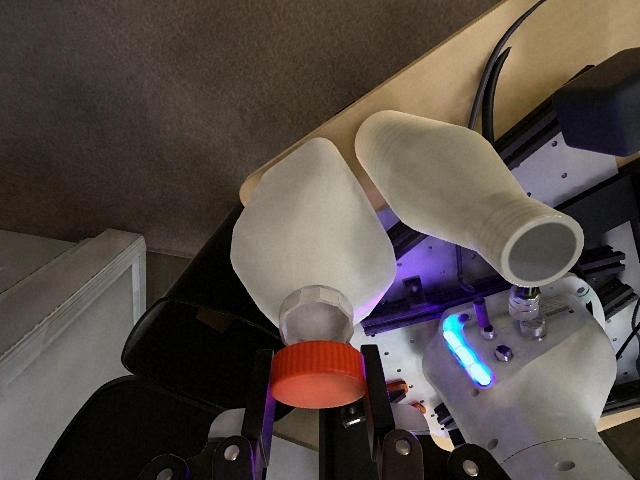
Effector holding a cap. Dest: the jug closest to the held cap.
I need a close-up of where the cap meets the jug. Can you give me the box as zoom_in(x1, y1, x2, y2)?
zoom_in(230, 280, 390, 440)
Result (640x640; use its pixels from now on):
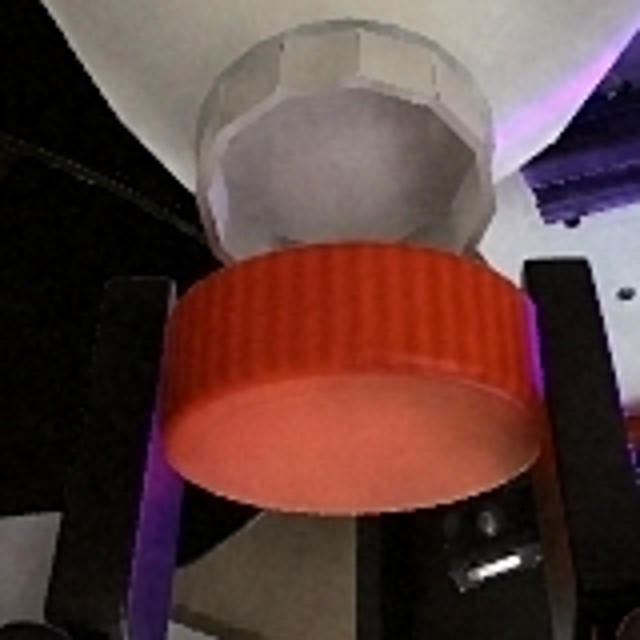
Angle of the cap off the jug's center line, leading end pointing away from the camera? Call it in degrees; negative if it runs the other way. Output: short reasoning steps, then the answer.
If it were straight, the cap would be seen about 46° from end-on
It's seen about 65° from end-on
Its tail end leans 65 - 46 = 19° away from the camera, so its leading end points towards the camera
Final answer: -19
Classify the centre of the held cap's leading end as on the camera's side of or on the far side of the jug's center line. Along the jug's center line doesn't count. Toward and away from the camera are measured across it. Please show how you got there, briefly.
Leading end at (352, 325), jug at (348, 202)
Gap along the axis ≈ 11.5 mm
Pushed straight on, it lands at (350, 248)
Its miss has a component of 46.7 px away from the camera
Scale that way ≈ 6.8 px/mm
Offset = 46.7 / 6.8 = 6.9 mm
Final answer: Far side
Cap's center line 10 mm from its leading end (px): (354, 420)
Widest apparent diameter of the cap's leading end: 371 px
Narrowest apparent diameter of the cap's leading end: 165 px
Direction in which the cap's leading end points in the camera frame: [-0.02, -0.70, 0.71]
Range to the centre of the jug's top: 15.0 cm
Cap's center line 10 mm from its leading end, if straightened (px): (354, 401)
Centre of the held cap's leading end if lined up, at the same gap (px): (349, 276)
